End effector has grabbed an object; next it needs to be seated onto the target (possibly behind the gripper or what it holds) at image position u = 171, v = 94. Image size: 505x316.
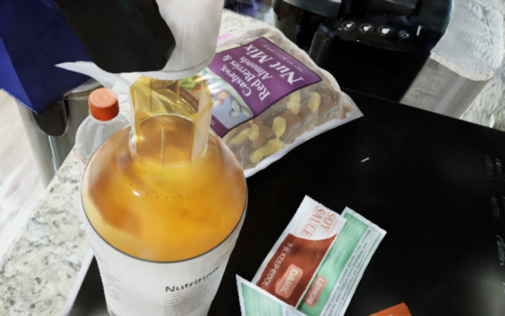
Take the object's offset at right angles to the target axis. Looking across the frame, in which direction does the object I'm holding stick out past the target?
To the left.

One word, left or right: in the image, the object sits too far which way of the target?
left

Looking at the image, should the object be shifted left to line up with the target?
No

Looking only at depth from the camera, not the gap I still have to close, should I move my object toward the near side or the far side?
Toward the near side.

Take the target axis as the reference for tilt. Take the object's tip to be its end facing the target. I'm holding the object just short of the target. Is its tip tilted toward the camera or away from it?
Away from the camera.

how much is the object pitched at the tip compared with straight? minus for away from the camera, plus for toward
-3°
